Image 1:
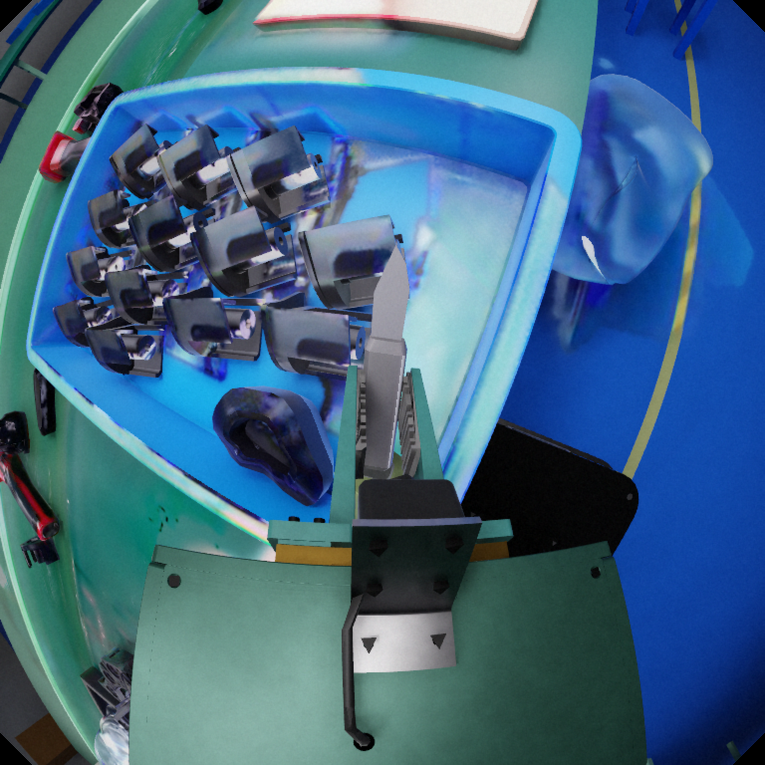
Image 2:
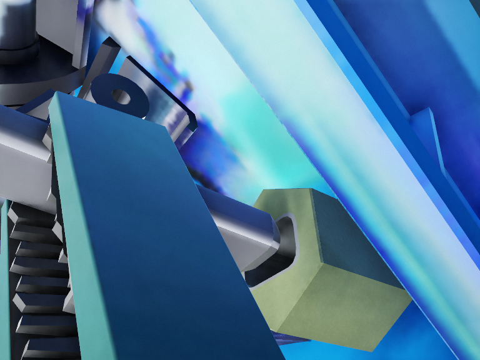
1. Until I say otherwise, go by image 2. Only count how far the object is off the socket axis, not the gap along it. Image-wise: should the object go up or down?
Down
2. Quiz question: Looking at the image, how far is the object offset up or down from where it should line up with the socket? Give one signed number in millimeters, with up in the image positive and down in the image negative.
+0.7 mm
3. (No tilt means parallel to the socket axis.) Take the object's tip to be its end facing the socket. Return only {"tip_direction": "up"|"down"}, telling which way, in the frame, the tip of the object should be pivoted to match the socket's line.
{"tip_direction": "up"}
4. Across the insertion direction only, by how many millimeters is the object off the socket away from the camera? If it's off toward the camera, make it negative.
-1.7 mm
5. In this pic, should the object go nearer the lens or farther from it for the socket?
Farther
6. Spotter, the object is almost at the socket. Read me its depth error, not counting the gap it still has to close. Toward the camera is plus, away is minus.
+1.7 mm
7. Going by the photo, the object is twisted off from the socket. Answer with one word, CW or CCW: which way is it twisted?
CCW
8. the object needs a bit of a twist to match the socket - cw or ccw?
cw
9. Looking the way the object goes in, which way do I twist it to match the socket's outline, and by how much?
Clockwise, 5°
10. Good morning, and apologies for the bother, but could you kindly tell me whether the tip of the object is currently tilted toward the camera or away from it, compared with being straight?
Toward
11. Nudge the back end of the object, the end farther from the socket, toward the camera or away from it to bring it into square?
Toward the camera
